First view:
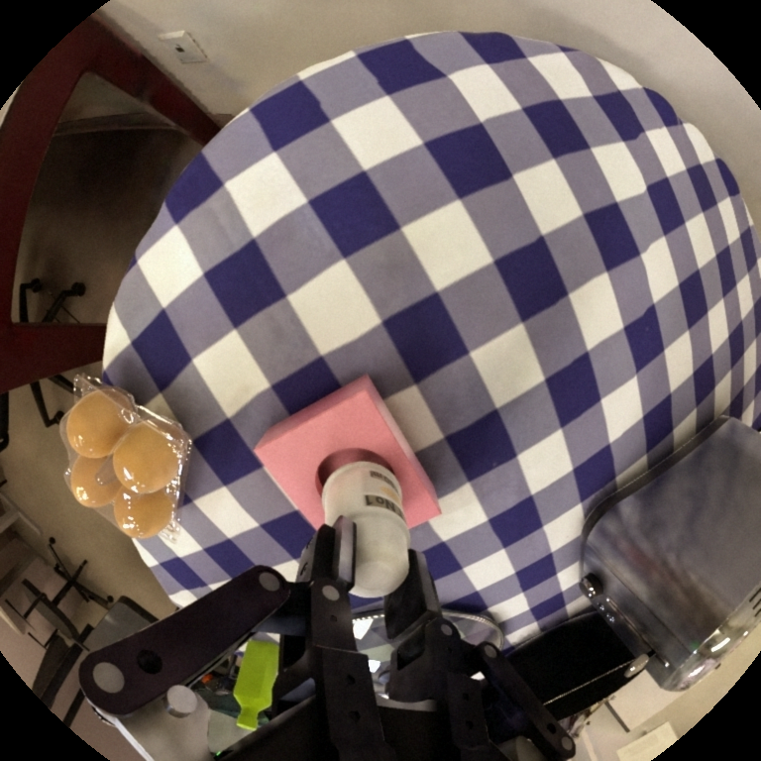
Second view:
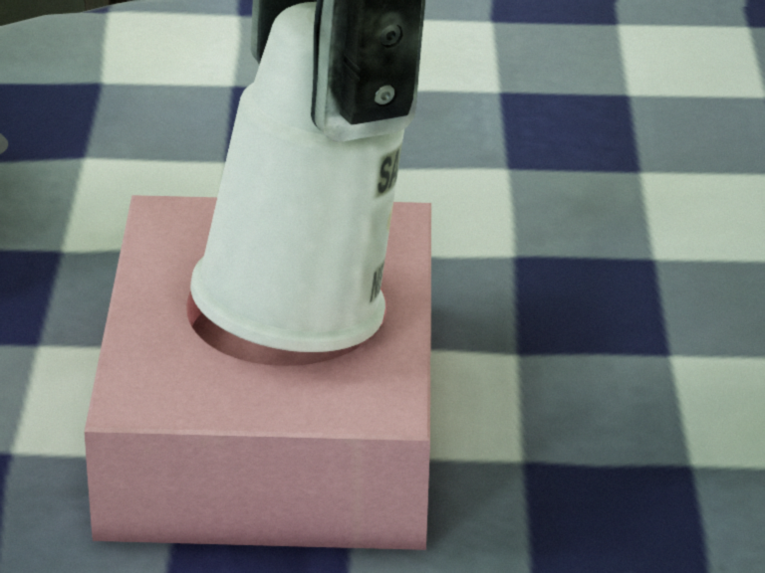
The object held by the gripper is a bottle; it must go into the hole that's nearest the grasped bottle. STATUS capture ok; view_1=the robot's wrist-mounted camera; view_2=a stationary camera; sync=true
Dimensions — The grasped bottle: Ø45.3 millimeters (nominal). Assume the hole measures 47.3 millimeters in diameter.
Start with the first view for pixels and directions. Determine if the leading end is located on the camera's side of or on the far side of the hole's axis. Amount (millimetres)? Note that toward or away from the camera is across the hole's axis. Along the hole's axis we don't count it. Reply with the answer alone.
5.6 mm to the far side

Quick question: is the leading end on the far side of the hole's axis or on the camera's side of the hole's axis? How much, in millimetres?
5.6 mm to the far side

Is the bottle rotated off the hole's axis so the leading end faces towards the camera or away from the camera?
Away

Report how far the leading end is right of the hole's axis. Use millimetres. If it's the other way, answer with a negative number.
4.4

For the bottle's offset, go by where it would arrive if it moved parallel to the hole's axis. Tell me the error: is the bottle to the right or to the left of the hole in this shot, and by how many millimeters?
To the right, 4.4 millimeters
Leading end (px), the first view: (361, 497)
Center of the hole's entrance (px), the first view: (355, 483)
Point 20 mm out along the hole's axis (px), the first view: (353, 503)
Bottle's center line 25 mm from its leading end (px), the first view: (364, 518)
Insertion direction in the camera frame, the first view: [-0.02, -0.26, 0.96]
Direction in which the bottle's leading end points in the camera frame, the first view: [-0.11, -0.09, 0.99]
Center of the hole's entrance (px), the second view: (286, 305)
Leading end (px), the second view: (287, 301)
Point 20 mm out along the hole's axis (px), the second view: (286, 235)
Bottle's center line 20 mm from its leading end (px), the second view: (301, 226)
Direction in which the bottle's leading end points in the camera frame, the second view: [-0.18, 0.86, 0.48]
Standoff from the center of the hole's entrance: 6.1 mm
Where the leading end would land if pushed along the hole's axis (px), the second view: (287, 322)
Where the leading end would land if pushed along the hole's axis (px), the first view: (362, 491)

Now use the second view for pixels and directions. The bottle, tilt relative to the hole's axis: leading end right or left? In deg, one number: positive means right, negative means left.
-9.7
